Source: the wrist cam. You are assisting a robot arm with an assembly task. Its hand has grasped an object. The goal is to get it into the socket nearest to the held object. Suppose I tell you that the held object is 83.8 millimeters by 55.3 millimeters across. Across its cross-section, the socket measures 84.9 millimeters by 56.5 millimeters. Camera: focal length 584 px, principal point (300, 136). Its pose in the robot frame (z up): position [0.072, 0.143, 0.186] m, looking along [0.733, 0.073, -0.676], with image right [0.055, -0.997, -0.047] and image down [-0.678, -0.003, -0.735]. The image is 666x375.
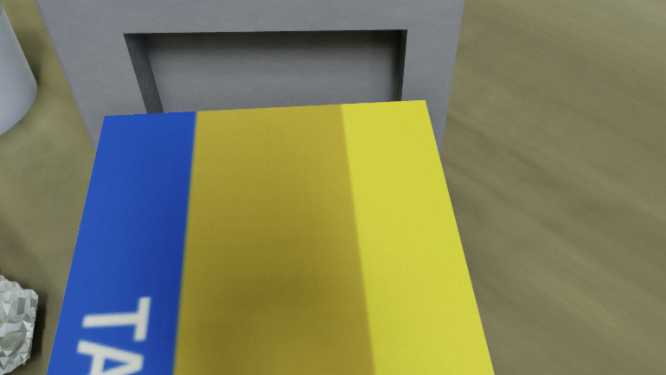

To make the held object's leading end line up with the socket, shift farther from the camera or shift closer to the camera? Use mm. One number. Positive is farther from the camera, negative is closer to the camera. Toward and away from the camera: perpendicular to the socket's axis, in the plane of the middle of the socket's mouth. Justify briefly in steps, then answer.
Leading end at (271, 170), socket at (270, 104)
Gap along the axis ≈ 27.5 mm
Pushed straight in, it lands at (279, 111)
Its miss has a component of 5.0 px farther from the camera
Scale that way ≈ 2.31 px/mm
Offset = 5.0 / 2.31 = 2.2 mm
Final answer: -2.2
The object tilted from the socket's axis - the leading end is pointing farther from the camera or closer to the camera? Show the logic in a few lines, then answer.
Leading end at (271, 170)
50 mm back along its center line: (275, 336)
If it were straight, that would be at (252, 324)
The difference has a component of 12.3 px farther from the camera
At about 2.11 px/mm, that's 12.3 / 2.11 = 5.8 mm
Its tail end leans asin(5.8 / 50) = 7° that way, so its leading end points closer to the camera
Final answer: closer
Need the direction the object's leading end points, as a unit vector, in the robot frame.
[0.99, 0.10, 0.14]
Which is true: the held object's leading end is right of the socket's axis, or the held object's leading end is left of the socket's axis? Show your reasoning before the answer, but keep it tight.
Leading end at (271, 170), socket at (270, 104)
Gap along the axis ≈ 27.5 mm
Pushed straight in, it lands at (279, 111)
Its miss has a component of 9.3 px right
Scale that way ≈ 3.03 px/mm
Offset = 9.3 / 3.03 = 3.1 mm
Final answer: right
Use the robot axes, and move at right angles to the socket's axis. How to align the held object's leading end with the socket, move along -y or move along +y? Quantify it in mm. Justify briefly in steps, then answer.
Move right ≈ -3.1 mm, along [0.00, -0.98, -0.18]
Move farther from the camera ≈ -2.2 mm, along [0.00, 0.18, -0.98]
y: -3.1 × -0.98 + -2.2 × 0.18 = 2.6 mm
Final answer: +y, 2.6 mm
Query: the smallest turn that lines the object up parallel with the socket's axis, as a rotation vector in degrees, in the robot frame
[0, 8, -6]
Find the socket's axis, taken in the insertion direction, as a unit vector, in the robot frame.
[1.00, 0.00, 0.00]
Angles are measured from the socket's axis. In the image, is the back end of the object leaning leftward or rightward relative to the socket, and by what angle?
Rightward, 7°
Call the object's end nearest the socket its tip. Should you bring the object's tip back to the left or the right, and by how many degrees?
The right, 7°
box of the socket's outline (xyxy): [122, 29, 407, 165]
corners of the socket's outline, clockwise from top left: (122, 33), (407, 29), (395, 165), (162, 164)
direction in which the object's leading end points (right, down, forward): [-0.05, -0.77, 0.64]
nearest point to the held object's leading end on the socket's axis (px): (262, 164)
